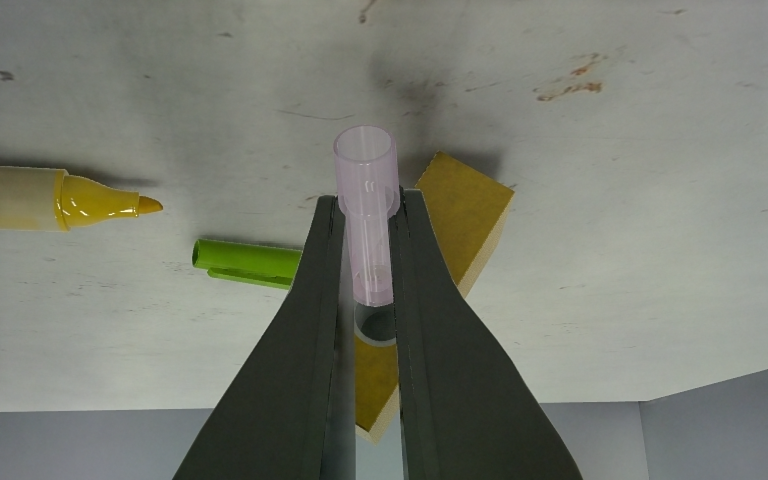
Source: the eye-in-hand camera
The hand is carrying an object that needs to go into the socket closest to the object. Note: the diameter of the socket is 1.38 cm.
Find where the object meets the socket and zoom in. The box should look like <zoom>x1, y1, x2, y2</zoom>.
<zoom>210, 50, 560, 400</zoom>
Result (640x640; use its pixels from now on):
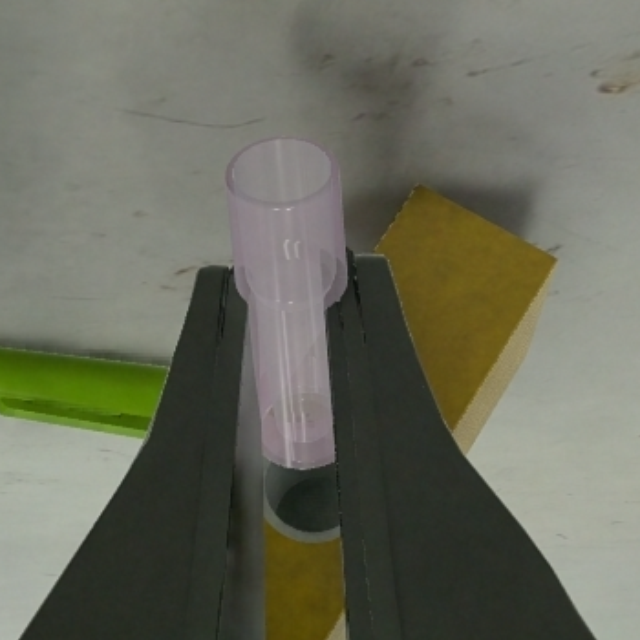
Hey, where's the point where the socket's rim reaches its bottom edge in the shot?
(313,532)
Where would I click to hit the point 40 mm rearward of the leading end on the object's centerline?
(282,169)
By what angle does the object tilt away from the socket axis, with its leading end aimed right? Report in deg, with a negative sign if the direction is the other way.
1
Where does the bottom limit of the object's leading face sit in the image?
(303,470)
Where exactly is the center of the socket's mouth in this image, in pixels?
(313,484)
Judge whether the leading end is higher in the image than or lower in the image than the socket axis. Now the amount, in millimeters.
0.0 mm
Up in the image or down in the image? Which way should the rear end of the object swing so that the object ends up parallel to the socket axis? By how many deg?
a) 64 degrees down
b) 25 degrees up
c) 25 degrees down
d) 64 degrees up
c
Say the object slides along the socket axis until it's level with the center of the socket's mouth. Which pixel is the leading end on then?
(313,484)
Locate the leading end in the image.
(304,427)
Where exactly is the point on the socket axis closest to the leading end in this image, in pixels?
(305,427)
